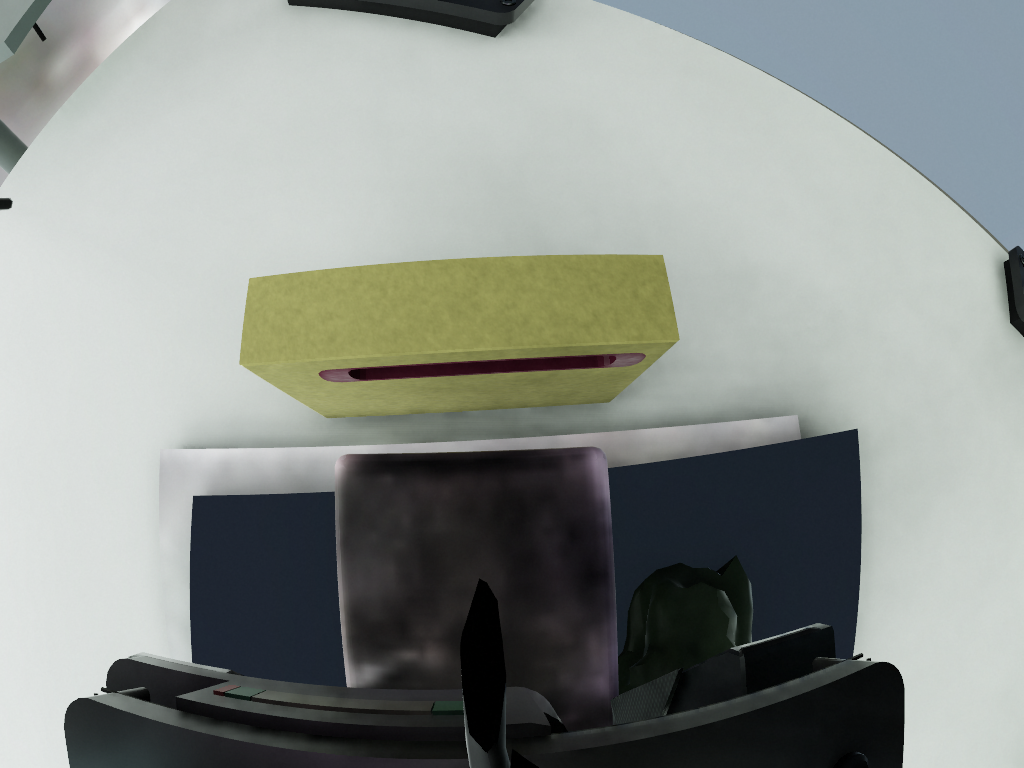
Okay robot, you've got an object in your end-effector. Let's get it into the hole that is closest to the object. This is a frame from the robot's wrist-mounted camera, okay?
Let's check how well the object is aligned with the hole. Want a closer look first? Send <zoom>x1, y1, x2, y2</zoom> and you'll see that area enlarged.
<zoom>190, 190, 750, 750</zoom>
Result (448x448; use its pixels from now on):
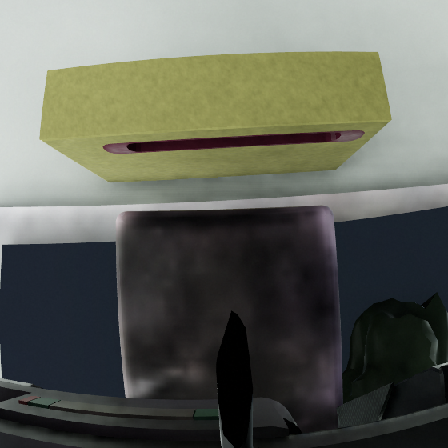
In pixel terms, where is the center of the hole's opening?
(234, 142)
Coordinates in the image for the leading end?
(223, 209)
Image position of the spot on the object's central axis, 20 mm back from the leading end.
(226, 267)
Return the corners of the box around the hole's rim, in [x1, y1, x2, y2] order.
[123, 131, 344, 152]
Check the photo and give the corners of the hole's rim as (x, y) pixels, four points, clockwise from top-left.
(123, 143), (344, 131), (336, 141), (131, 152)
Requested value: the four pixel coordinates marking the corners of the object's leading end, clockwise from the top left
(116, 210), (331, 203), (325, 205), (122, 212)
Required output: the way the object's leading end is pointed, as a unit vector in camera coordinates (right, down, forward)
[-0.05, -0.97, 0.25]
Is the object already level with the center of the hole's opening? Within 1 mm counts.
no
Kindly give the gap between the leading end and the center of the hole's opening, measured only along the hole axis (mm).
23.8 mm
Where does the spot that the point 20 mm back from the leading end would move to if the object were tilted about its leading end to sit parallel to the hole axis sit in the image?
(227, 267)
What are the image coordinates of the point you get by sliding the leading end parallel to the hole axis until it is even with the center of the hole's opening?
(220, 142)
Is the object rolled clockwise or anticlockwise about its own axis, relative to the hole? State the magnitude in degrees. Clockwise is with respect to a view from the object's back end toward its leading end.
clockwise, 2°
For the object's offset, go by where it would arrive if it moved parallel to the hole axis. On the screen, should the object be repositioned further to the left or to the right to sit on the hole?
It should be repositioned further to the right.
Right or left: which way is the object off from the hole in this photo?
It's off to the left.
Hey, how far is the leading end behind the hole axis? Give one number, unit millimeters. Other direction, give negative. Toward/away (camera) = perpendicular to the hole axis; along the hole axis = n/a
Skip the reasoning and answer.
-0.2
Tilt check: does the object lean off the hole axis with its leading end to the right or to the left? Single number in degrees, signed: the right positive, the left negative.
1
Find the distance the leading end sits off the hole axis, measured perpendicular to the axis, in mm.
4.9 mm
